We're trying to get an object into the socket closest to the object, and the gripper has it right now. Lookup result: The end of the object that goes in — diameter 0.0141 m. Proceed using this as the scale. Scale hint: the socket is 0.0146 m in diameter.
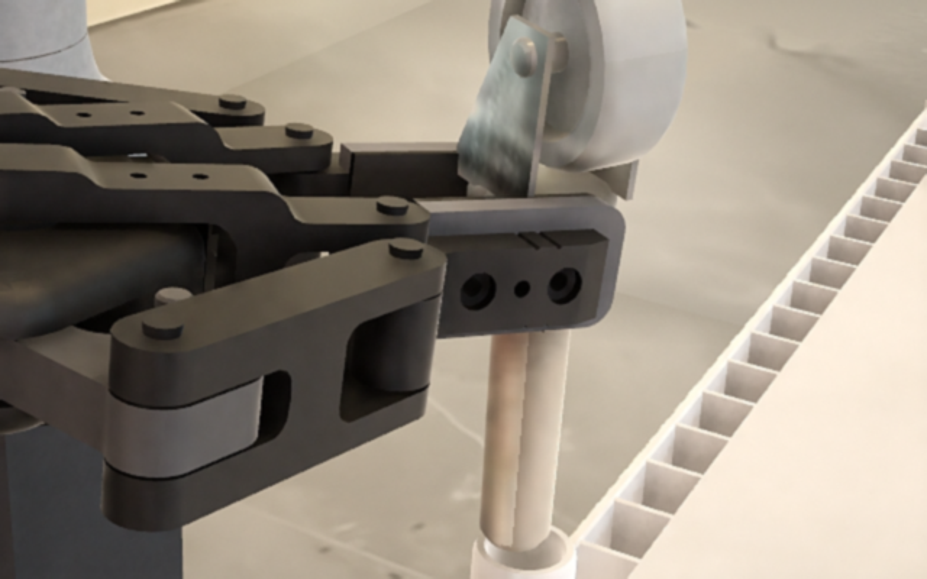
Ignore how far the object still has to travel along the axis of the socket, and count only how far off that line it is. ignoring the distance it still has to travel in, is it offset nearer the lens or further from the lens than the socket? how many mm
nearer the lens, 2.0 mm
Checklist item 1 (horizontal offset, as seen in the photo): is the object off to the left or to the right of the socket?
Left
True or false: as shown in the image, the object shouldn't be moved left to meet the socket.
True
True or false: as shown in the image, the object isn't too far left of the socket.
False
